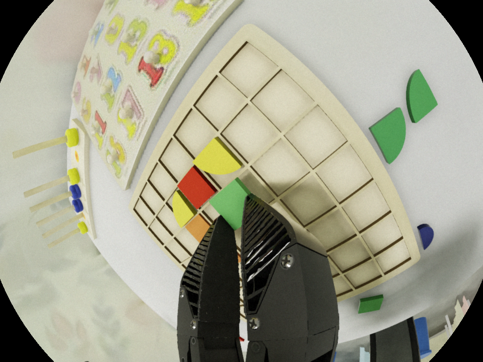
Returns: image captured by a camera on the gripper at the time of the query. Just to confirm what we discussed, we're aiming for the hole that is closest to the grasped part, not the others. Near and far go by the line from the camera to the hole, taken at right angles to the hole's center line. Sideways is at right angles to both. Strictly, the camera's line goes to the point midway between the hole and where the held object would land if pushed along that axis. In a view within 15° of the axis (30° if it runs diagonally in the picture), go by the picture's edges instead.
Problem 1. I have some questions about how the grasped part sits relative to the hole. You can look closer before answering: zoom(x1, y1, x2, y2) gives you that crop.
zoom(190, 140, 290, 240)
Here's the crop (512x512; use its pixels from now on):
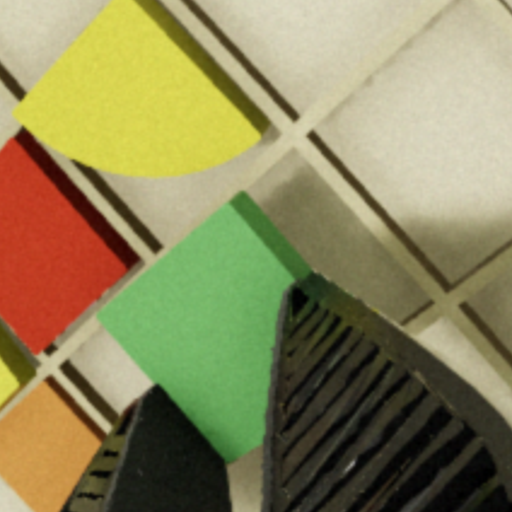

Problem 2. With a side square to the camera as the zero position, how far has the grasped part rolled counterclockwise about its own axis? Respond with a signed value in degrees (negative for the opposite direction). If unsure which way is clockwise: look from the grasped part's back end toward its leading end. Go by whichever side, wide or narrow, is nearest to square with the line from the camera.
-11

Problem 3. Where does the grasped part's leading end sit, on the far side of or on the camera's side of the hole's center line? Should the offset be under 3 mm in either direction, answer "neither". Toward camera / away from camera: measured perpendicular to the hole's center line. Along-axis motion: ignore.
neither

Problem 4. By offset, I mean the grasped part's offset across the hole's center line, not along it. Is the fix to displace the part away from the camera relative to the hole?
No

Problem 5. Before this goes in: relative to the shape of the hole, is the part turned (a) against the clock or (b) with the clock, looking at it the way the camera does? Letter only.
b

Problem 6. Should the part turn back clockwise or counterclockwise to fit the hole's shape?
counterclockwise

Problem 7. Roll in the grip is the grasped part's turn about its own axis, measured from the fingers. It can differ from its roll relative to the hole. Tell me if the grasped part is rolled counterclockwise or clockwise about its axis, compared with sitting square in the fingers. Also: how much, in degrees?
0 deg

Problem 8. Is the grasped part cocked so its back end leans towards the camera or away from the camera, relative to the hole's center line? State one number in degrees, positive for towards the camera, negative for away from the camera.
1
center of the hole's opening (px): (293, 284)
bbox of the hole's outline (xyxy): [163, 144, 437, 406]
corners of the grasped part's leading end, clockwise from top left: (111, 300), (242, 188), (384, 353), (239, 445)
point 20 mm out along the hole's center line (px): (239, 352)
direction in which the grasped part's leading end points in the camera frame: [0.34, -0.33, 0.88]
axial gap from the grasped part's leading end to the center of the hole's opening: 12 mm
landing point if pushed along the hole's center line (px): (274, 287)
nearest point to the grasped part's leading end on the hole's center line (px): (262, 323)
